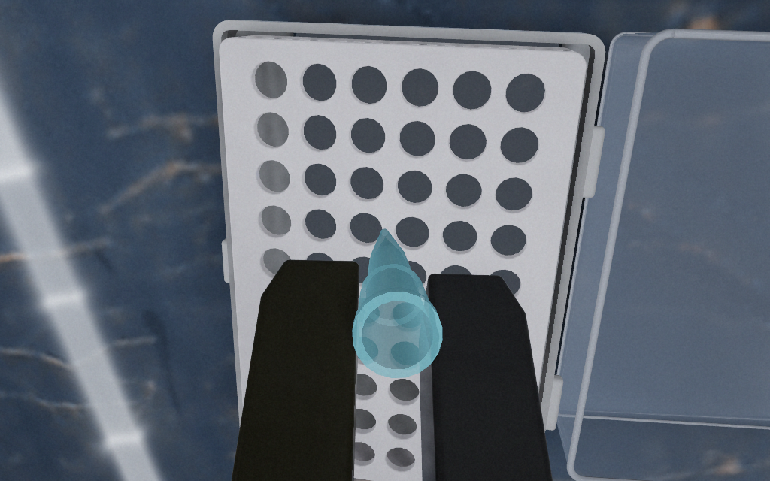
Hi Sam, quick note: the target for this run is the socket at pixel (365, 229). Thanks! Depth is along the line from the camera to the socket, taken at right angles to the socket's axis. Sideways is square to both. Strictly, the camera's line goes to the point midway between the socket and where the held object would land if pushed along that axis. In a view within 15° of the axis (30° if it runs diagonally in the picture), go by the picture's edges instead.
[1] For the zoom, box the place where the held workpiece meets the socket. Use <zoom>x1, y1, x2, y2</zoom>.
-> <zoom>310, 180, 450, 320</zoom>
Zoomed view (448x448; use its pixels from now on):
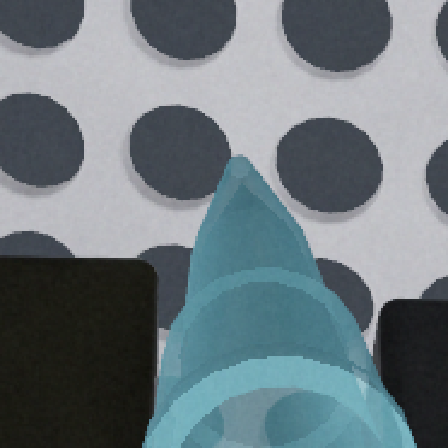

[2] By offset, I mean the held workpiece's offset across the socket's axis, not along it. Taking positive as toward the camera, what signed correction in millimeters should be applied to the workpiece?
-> -2.8 mm

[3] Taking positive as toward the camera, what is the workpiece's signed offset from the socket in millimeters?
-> +2.8 mm

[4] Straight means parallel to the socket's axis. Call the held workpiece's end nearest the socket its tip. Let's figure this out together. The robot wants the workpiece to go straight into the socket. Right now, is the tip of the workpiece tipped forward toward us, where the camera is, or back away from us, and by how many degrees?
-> Back away from us, 15 degrees.

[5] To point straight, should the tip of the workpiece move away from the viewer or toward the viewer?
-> toward

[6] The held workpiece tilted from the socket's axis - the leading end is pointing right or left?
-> Left

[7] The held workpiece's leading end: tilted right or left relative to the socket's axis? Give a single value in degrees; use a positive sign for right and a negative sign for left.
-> -4

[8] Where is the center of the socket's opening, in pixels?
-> (177, 158)

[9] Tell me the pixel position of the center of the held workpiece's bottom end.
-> (239, 166)

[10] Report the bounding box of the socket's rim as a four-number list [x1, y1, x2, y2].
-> [123, 105, 231, 209]

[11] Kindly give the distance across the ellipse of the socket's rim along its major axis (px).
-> 110 px

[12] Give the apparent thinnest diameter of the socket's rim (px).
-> 101 px

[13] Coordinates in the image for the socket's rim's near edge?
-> (200, 112)

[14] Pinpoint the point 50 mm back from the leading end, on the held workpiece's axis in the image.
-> (262, 344)

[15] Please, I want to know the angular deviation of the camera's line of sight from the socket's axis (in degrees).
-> 23 degrees

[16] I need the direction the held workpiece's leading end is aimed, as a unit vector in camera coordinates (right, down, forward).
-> [-0.02, -0.16, 0.99]

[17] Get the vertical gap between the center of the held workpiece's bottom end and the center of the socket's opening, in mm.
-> 2.8 mm

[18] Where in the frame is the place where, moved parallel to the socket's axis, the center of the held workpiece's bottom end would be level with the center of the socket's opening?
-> (246, 152)
